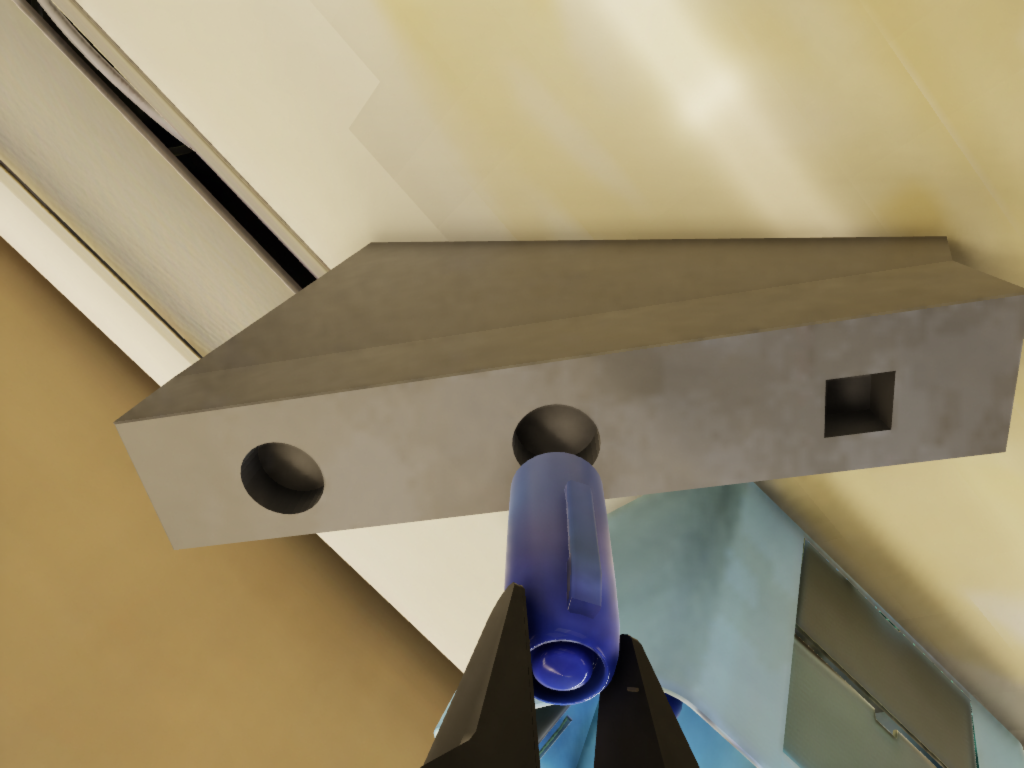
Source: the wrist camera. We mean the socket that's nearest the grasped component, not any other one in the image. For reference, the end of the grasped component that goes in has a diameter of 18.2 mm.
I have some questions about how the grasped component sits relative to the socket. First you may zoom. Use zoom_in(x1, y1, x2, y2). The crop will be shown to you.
zoom_in(330, 180, 860, 710)
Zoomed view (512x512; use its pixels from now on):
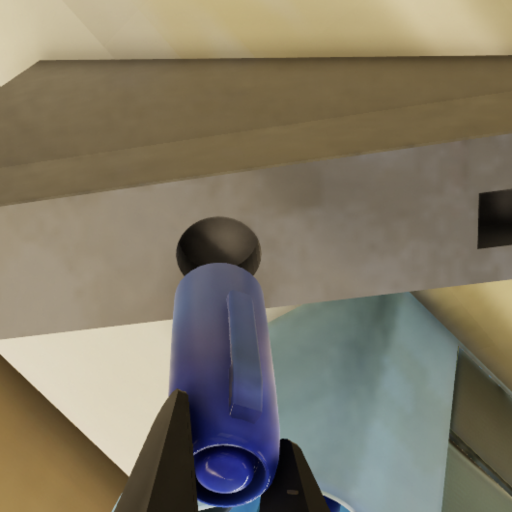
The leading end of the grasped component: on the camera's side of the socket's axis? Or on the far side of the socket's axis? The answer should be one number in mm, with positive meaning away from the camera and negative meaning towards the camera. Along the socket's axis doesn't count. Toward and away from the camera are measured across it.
-7
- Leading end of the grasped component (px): [218, 299]
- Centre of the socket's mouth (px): [218, 255]
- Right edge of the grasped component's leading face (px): [263, 298]
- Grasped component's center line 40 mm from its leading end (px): [224, 454]
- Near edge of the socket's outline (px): [217, 216]
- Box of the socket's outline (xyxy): [176, 216, 261, 291]
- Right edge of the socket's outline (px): [261, 253]
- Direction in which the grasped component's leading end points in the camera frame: [0.04, -0.41, 0.91]
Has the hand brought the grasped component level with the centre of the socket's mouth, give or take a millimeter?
No
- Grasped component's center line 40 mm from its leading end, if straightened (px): [224, 453]
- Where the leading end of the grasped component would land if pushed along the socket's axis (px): [216, 230]
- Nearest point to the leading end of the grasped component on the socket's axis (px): [221, 328]
